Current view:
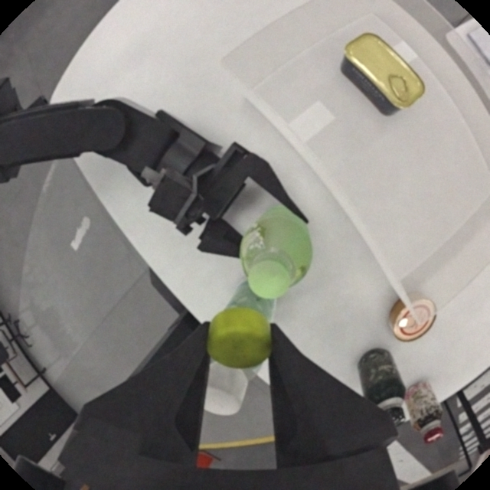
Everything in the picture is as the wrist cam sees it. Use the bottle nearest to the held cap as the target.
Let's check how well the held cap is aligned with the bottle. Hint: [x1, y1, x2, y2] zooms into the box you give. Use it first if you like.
[170, 230, 310, 370]
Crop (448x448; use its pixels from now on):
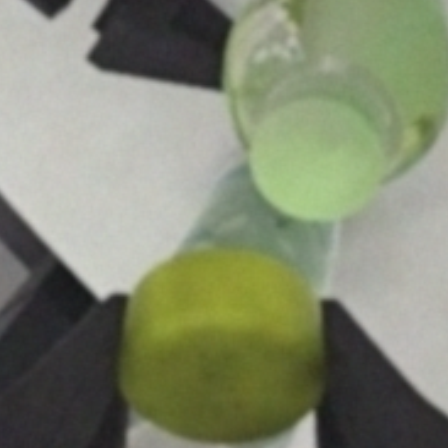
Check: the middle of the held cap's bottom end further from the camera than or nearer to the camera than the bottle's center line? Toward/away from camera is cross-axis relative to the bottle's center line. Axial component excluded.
Further
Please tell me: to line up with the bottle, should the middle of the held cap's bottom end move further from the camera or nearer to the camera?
Nearer
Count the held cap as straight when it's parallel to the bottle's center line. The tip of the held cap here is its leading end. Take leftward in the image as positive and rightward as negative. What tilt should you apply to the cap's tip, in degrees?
-12°
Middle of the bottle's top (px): (316, 162)
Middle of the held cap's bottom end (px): (224, 323)
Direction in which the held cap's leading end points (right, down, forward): [0.02, -0.38, 0.92]
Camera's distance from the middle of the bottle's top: 13.5 cm
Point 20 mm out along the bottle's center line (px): (302, 213)
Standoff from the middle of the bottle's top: 35.8 mm
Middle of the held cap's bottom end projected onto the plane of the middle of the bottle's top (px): (265, 214)
